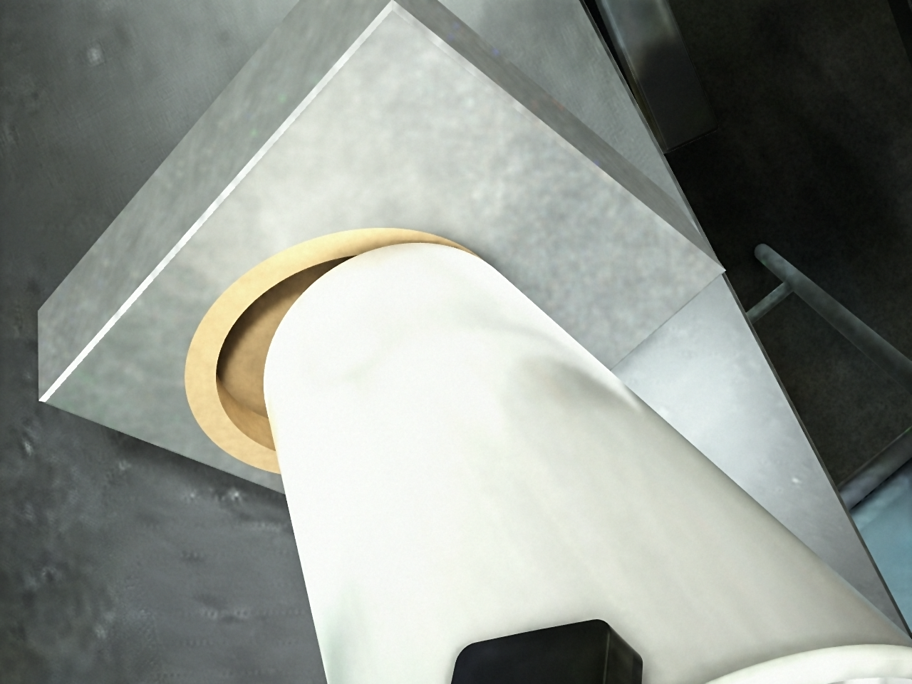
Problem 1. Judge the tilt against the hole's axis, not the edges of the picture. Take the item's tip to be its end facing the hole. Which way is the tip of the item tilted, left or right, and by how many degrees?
Left, 6.2 degrees
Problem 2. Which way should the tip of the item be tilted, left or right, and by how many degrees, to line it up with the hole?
Right, 6.2 degrees
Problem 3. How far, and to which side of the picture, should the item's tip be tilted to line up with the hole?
6.2° to the right
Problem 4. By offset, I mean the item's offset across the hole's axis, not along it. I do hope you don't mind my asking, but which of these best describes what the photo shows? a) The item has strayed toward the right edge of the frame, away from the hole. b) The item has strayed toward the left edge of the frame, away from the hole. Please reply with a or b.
a
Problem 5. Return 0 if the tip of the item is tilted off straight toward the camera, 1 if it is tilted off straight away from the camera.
1
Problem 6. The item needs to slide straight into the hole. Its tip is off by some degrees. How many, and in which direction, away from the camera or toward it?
11.1 degrees, away from the camera.
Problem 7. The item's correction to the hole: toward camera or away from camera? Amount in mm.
Away from camera, 3 mm.
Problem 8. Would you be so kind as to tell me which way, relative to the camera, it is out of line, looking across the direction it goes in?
Toward the camera
